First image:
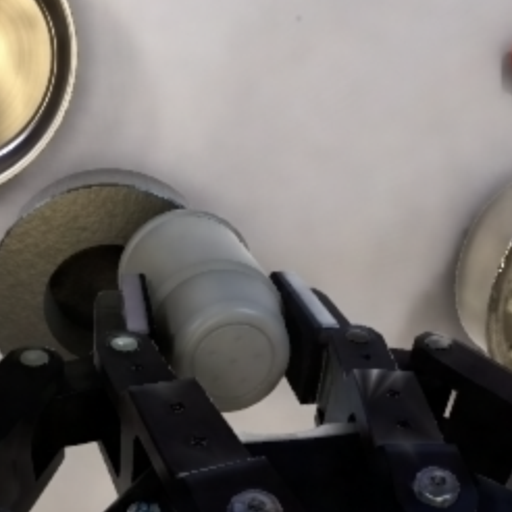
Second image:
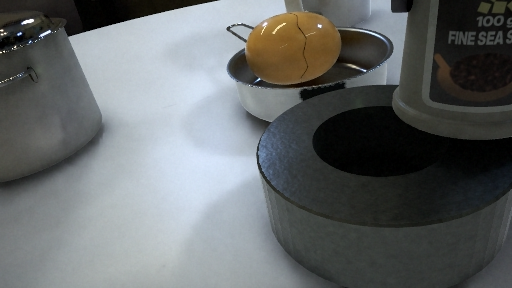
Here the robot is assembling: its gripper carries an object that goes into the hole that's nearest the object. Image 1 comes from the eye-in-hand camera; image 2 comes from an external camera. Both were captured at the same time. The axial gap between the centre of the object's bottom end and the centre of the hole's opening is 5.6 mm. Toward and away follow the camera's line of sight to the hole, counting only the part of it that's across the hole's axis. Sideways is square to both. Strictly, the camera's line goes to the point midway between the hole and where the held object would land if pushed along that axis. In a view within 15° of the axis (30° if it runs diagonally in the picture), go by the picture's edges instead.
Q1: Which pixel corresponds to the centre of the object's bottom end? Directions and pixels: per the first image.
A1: [185, 274]

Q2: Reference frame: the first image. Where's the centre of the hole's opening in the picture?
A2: [108, 306]

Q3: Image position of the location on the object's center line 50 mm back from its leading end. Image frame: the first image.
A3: [214, 328]

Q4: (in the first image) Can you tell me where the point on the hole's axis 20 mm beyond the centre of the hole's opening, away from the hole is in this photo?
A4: [109, 331]

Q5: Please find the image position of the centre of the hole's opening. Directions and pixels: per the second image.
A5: [376, 136]

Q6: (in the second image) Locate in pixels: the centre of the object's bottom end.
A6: [461, 109]

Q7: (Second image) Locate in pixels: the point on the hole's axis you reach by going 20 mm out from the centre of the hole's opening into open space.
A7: [376, 86]

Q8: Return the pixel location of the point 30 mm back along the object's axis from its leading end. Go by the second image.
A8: [475, 21]

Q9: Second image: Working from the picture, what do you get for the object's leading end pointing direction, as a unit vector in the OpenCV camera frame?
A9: [0.12, 0.86, 0.49]

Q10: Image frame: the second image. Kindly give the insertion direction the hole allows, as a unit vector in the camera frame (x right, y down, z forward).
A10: [0.17, 0.83, 0.53]

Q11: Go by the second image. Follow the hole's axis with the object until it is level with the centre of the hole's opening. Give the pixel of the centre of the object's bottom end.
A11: [459, 122]

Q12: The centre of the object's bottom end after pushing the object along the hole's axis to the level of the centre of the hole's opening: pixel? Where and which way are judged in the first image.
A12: [183, 268]

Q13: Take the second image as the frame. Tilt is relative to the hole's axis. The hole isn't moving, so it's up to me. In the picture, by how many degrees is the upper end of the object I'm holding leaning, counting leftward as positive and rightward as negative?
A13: -2°

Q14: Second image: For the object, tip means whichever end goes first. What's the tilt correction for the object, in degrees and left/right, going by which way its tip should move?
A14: 2° right

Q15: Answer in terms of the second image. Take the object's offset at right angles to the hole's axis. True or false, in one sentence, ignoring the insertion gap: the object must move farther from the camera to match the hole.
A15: False, it must not move farther from the camera.

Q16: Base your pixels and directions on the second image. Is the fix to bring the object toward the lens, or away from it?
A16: Toward the lens, 12 mm.

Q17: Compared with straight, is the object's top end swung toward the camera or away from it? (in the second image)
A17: The top end is swung away from the camera.

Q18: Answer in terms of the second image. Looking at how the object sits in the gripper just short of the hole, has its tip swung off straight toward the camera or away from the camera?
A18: Its tip has swung 4° toward the camera.

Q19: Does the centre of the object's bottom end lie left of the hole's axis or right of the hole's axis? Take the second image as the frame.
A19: Right

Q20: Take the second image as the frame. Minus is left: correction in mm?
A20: -27 mm

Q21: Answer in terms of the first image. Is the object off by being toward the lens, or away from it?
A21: Toward the lens, 9 mm.

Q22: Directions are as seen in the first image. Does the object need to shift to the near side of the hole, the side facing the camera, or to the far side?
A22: far
